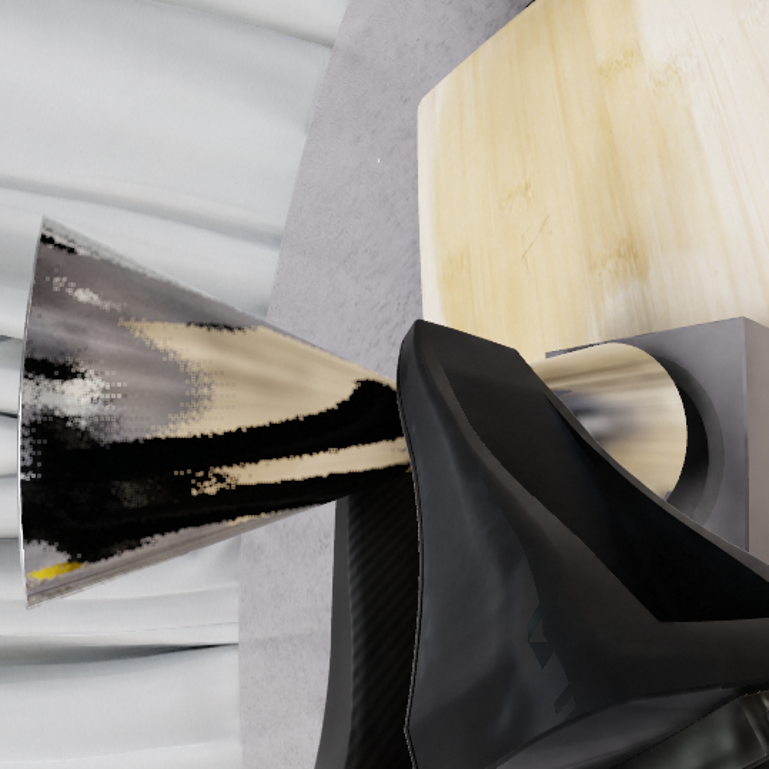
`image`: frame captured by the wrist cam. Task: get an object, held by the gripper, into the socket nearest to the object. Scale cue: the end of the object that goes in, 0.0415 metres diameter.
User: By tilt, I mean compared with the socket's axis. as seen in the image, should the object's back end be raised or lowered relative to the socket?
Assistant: it should be raised.

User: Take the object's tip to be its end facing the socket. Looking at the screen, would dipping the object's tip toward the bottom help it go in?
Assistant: Yes

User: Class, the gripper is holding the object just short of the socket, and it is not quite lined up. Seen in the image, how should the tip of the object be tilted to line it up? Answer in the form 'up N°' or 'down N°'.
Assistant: down 2.6°

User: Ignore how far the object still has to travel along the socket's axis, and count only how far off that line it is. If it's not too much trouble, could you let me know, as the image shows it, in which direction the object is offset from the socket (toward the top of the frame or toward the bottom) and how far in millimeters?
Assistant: Toward the top of the frame, 4.7 mm

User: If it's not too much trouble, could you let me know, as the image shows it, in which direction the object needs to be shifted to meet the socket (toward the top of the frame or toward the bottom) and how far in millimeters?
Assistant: Toward the bottom of the frame, 4.7 mm

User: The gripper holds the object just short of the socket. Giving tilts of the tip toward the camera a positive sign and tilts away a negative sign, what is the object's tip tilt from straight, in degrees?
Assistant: -1.6°

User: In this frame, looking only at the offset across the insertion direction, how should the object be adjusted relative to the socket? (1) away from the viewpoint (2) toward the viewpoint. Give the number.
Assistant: 1
